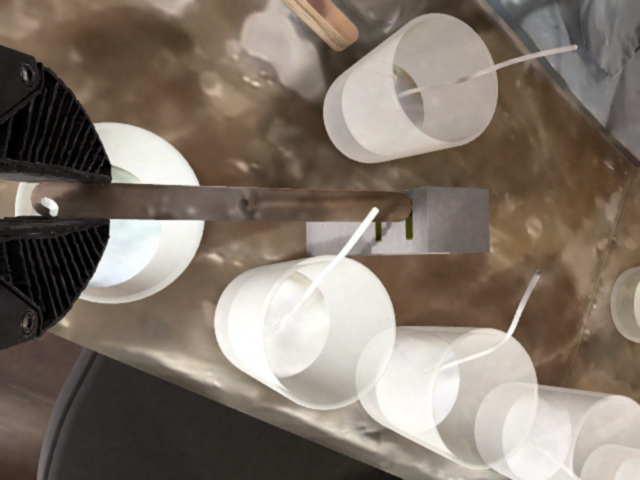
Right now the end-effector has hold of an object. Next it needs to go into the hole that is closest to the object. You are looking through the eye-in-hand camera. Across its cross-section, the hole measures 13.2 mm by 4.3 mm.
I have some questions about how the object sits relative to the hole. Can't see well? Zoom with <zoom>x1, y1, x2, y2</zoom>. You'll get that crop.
<zoom>300, 130, 440, 270</zoom>
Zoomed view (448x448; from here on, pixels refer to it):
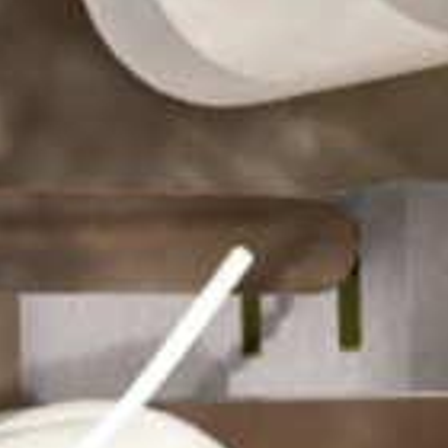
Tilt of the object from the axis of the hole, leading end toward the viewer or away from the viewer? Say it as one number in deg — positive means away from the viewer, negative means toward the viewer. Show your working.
If it were straight, the object would be seen about 56° from end-on
It's seen about 61° from end-on
Its back end leans 61 - 56 = 5° away from the viewer, so its leading end points toward the viewer
=> -5
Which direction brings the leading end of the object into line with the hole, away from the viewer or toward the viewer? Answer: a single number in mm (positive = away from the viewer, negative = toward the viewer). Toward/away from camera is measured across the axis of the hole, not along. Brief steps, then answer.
Leading end at (354, 246), hole at (348, 286)
Gap along the axis ≈ 1.4 mm
Pushed straight in, it lands at (365, 246)
Its miss has a component of 15.9 px toward the viewer
Scale that way ≈ 4.97 px/mm
Offset = 15.9 / 4.97 = 3.2 mm
=> 3.2
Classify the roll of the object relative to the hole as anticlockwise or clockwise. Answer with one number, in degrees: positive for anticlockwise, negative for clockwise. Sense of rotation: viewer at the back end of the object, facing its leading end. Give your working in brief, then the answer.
Across its leading end, its midline runs from (353, 279) to (356, 213)
Matched to the hole, that would run from (355, 279) to (354, 213)
So it's rolled about 7° clockwise
=> -7
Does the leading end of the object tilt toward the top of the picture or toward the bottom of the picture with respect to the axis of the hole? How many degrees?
0°
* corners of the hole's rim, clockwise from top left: (337, 230), (358, 227), (360, 344), (339, 345)
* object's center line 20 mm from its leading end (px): (191, 242)
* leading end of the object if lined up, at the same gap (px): (337, 286)
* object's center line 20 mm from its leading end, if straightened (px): (197, 241)
